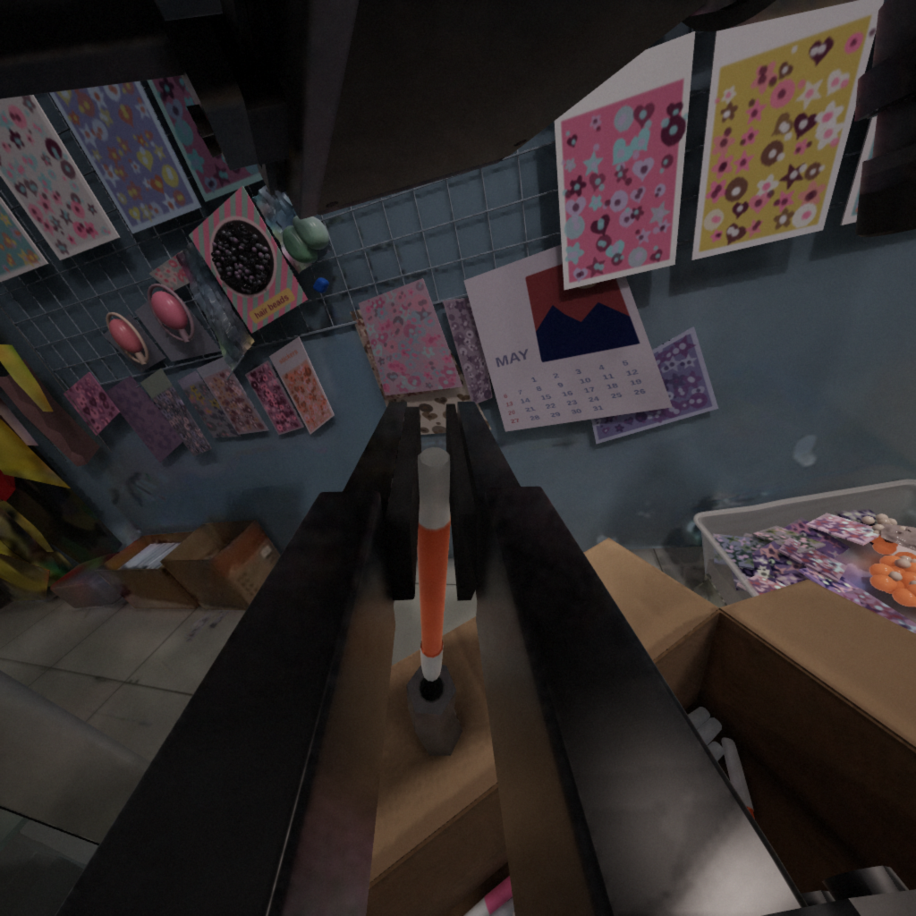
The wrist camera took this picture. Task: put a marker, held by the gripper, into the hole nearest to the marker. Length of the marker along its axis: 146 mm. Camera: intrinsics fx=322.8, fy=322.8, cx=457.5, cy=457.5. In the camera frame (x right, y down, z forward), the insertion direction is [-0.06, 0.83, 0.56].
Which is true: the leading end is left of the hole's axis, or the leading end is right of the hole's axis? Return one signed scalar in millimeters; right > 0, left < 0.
0
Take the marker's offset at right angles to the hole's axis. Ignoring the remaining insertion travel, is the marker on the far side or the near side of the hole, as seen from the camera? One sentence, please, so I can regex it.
It is on the near side.
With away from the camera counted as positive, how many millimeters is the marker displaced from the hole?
-3 mm
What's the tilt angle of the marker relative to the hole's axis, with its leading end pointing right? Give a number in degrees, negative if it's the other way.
0
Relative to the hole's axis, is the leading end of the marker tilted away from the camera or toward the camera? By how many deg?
Away, 9°
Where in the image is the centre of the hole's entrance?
x=431, y=687
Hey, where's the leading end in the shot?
x=431, y=671
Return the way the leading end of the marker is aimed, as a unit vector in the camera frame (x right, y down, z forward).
[-0.06, 0.73, 0.68]
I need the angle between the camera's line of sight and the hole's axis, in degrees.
21°
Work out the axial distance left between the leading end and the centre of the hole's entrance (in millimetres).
24 mm
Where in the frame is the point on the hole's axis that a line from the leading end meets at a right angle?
x=432, y=666
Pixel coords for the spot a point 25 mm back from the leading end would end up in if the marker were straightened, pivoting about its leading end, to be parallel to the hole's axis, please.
x=432, y=646
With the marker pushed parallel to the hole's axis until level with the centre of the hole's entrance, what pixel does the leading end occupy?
x=430, y=692
